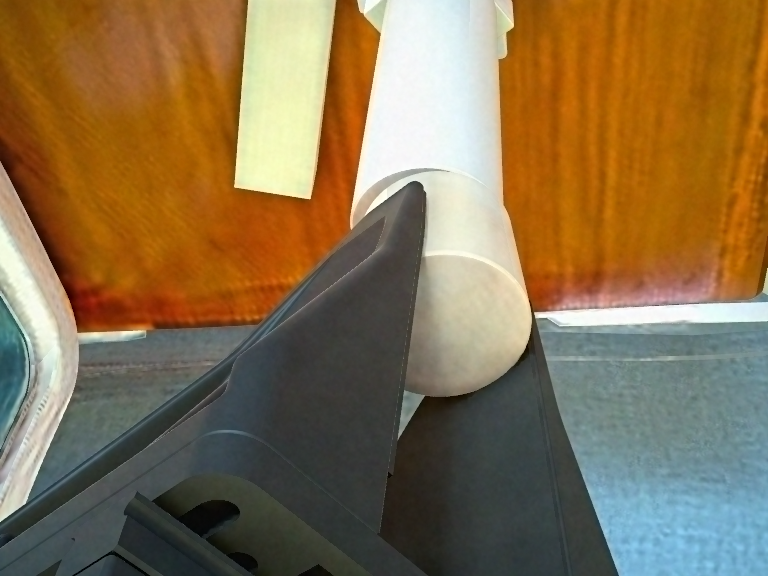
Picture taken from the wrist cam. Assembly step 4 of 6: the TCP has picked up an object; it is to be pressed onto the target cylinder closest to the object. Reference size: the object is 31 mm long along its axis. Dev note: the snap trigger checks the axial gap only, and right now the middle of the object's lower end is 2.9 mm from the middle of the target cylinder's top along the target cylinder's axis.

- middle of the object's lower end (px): (435, 238)
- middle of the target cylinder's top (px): (426, 229)
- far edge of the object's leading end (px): (433, 302)
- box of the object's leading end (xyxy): [359, 169, 511, 302]
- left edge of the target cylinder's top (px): (349, 226)
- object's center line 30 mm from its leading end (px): (443, 327)
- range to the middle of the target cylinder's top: 18.0 cm
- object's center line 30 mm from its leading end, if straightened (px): (430, 352)
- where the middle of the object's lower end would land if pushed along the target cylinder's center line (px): (435, 229)

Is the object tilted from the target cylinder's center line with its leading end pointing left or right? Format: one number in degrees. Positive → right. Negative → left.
-3.7

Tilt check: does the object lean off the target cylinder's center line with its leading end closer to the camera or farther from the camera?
farther

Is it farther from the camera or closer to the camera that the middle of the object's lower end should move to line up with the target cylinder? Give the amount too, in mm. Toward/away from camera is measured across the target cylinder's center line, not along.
farther, 0.2 mm
